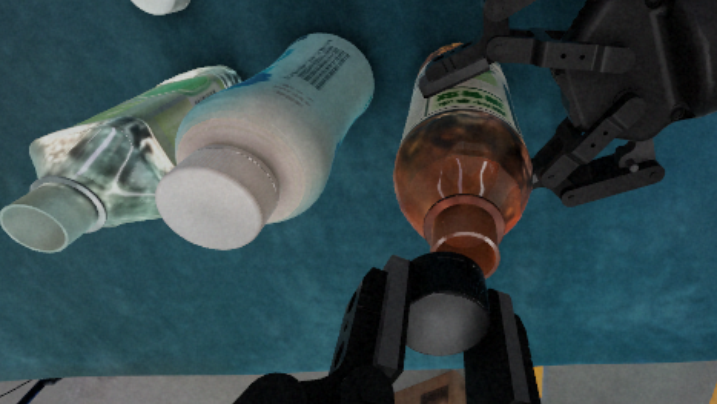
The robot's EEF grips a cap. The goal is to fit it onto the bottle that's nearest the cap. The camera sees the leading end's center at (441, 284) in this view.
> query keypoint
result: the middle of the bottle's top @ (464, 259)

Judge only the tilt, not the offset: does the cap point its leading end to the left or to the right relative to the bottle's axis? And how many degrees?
Left, 4°

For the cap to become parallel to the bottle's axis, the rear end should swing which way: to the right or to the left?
Left

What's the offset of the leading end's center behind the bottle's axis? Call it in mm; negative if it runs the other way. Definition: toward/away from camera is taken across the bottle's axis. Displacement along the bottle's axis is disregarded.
4

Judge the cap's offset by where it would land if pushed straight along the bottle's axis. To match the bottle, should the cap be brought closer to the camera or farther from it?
Closer

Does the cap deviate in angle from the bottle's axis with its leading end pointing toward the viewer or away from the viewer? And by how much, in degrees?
Away, 1°
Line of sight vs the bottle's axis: 43°
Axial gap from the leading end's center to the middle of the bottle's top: 8 mm
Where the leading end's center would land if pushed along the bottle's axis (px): (442, 266)
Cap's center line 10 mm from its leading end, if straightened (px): (440, 308)
